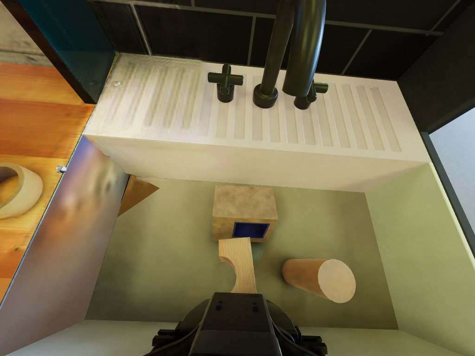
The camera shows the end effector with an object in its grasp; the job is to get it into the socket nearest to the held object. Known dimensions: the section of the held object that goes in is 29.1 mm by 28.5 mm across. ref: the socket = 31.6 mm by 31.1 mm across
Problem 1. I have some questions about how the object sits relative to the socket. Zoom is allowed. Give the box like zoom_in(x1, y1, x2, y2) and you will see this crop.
zoom_in(190, 210, 300, 320)
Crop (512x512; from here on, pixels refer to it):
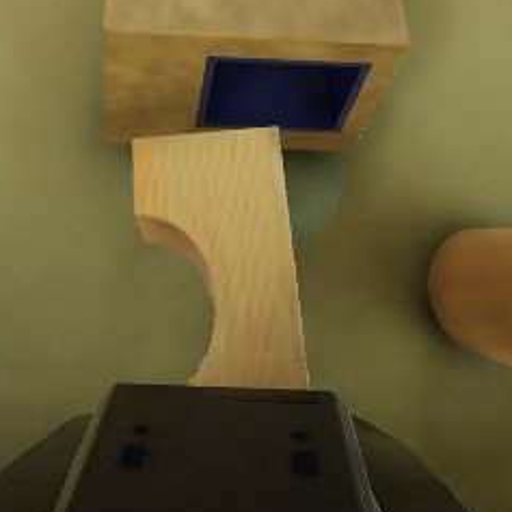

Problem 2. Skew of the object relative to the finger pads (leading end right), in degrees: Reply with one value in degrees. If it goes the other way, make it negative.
-7

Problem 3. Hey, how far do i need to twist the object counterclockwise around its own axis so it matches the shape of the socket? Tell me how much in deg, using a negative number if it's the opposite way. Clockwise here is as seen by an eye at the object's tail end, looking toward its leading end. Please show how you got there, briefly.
Across its leading end, its midline runs from [137, 157] to [273, 145]
Matched to the socket, that would run from [137, 155] to [273, 147]
So it's rolled about 6° counterclockwise
Answer: -6

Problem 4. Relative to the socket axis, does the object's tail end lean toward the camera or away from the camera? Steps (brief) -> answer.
If it were straight, the object would be seen about 67° from end-on
It's seen about 75° from end-on
Its tail end leans 75 - 67 = 8° away from the camera, so its leading end points toward the camera
Answer: away

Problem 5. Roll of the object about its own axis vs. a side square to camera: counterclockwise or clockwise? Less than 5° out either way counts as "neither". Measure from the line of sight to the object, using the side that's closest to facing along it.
neither

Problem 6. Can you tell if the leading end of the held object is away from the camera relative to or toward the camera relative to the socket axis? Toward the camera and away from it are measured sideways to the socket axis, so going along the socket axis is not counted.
toward

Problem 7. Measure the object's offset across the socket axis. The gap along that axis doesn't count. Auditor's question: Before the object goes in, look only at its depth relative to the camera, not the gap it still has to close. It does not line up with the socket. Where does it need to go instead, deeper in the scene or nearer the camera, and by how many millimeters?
Deeper in the scene, 5.0 mm

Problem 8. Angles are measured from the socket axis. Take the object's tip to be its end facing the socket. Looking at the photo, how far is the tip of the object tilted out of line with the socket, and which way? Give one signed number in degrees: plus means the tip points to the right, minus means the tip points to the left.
-5°

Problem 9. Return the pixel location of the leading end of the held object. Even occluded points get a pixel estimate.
[206, 151]

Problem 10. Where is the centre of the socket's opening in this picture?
[278, 97]

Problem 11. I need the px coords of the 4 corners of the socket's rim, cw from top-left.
[215, 60], [361, 67], [333, 129], [203, 124]

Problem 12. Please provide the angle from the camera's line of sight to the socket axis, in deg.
64°

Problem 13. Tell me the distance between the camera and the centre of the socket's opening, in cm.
20.3 cm

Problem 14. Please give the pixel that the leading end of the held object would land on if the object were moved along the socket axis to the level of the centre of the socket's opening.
[206, 88]

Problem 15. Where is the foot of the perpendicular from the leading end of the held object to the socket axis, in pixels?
[281, 160]

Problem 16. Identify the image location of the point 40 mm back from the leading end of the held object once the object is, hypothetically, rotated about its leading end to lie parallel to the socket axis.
[204, 368]
